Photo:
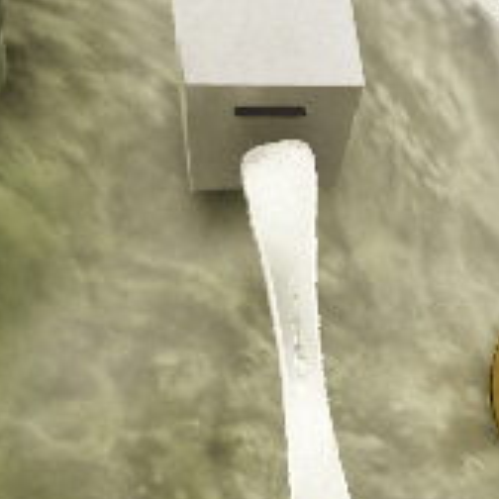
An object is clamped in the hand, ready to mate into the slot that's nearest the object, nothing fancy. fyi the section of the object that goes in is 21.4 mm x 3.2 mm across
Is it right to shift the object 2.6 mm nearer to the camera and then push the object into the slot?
No. That move goes the wrong way. Tilt the object's back end 20 degrees further from the camera, pivoting on its leading end. Roll it 14 degrees clockwise, as seen from its back end. Shift the object 2.6 mm further from the camera. Then guide it straight in.
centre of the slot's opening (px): (271, 111)
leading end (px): (274, 145)
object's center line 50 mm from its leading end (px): (289, 259)
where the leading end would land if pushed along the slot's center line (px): (269, 105)
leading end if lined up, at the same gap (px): (276, 151)
